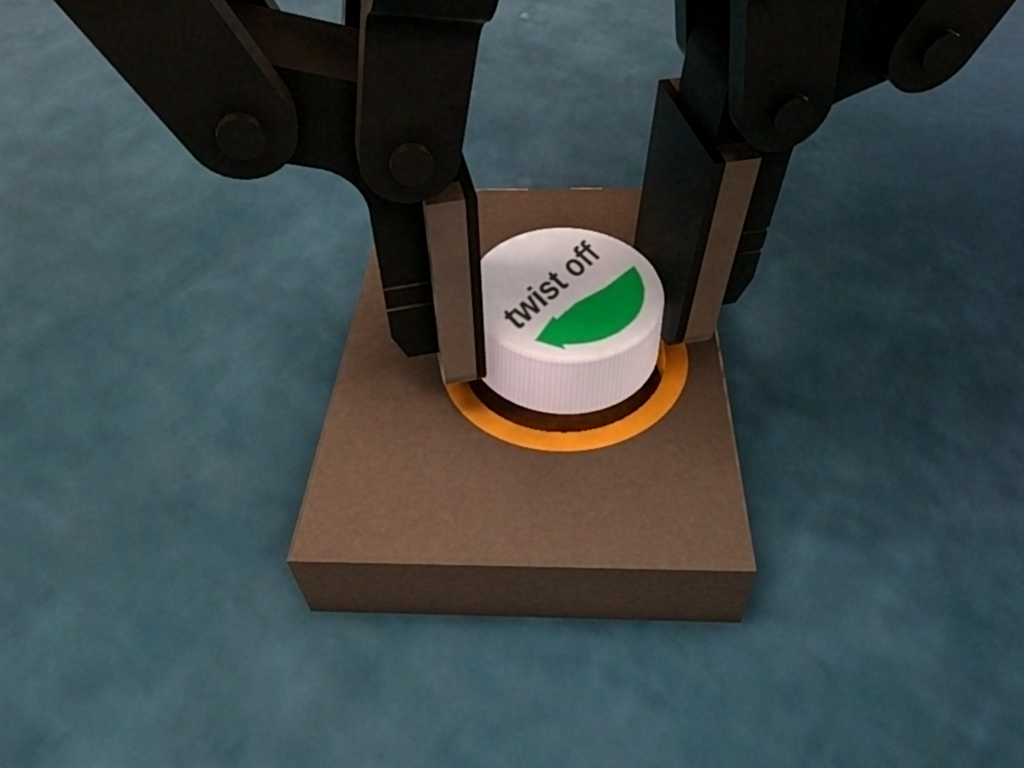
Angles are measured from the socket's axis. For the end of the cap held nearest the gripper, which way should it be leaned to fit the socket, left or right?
left
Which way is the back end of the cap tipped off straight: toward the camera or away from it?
The back end is tipped toward the camera.
